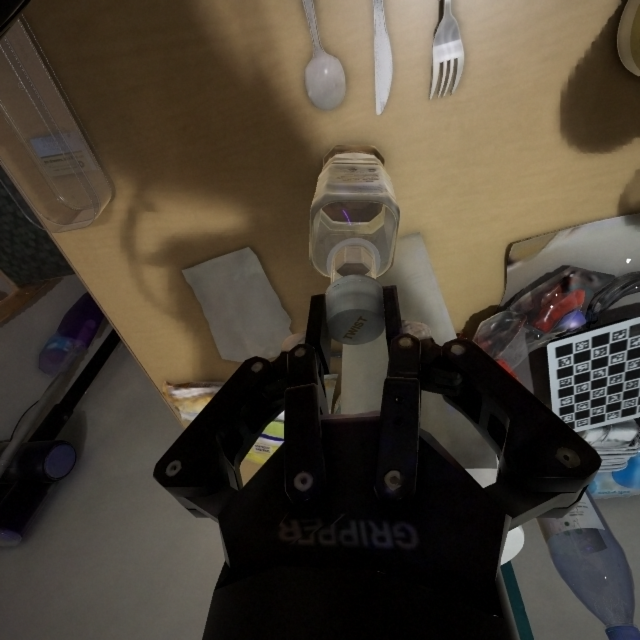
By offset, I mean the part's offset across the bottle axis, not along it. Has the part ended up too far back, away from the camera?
Yes

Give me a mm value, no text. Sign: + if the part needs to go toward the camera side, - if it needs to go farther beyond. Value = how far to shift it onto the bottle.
2.4

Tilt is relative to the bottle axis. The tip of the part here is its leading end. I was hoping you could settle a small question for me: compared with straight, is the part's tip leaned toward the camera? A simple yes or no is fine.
Yes

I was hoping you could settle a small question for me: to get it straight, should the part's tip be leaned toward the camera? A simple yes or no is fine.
No

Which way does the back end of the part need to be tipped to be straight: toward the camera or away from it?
The back end needs to be tipped toward the camera.
